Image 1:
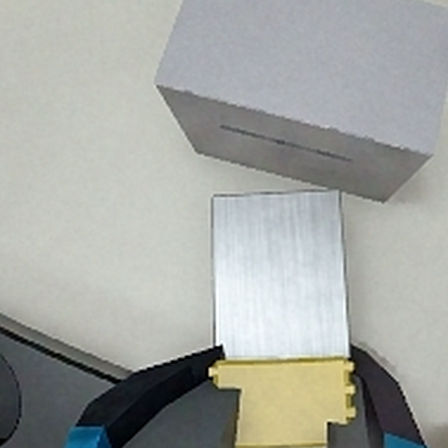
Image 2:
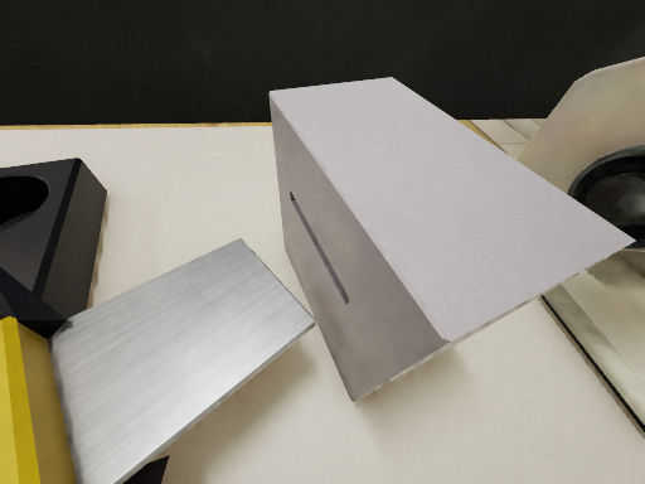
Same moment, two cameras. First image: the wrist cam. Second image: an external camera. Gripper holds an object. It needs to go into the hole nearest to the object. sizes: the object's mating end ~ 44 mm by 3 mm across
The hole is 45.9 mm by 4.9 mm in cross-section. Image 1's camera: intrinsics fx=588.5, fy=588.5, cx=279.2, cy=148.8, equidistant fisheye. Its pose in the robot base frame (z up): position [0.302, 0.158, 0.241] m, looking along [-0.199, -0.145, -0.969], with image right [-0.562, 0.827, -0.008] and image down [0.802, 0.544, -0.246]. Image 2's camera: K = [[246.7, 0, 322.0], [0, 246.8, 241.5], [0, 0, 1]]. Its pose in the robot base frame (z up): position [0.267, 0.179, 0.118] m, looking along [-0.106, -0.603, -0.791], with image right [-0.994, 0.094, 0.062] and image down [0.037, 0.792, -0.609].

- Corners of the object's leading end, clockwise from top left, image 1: (213, 194), (338, 188), (337, 190), (215, 197)
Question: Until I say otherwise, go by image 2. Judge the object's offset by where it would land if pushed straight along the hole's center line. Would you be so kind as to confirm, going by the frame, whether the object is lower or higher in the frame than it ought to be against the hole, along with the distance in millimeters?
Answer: Lower, 7.0 mm
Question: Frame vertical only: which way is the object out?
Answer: Toward the bottom
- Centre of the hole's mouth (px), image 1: (286, 143)
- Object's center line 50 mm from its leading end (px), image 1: (281, 340)
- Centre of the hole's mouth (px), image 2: (314, 240)
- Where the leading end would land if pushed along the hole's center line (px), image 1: (287, 153)
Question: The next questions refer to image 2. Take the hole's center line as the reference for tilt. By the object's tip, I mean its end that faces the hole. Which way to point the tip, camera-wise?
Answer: Toward the camera.
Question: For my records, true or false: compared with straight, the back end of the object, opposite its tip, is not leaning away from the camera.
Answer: True
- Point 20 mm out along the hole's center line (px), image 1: (269, 202)
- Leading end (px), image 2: (274, 275)
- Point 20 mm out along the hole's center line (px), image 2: (252, 259)
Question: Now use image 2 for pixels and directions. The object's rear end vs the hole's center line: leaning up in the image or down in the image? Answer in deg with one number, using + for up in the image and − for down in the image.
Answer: -11.3
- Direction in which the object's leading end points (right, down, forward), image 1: [-0.04, -0.94, 0.35]
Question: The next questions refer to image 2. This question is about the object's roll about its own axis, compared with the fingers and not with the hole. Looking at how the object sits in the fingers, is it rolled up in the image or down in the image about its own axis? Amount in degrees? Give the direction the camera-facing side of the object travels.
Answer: 0.0°
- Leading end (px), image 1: (275, 192)
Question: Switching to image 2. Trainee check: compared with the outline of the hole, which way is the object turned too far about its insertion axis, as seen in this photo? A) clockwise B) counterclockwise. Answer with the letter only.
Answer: B
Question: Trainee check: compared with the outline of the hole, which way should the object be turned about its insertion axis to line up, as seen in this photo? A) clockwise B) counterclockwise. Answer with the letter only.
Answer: A
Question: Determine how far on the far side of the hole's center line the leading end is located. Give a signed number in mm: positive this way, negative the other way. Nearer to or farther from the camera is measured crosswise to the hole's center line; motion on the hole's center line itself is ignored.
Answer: 10.4
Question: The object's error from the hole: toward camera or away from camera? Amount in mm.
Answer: Away from camera, 10.4 mm.
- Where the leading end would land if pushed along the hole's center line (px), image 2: (313, 262)
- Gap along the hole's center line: 14.5 mm
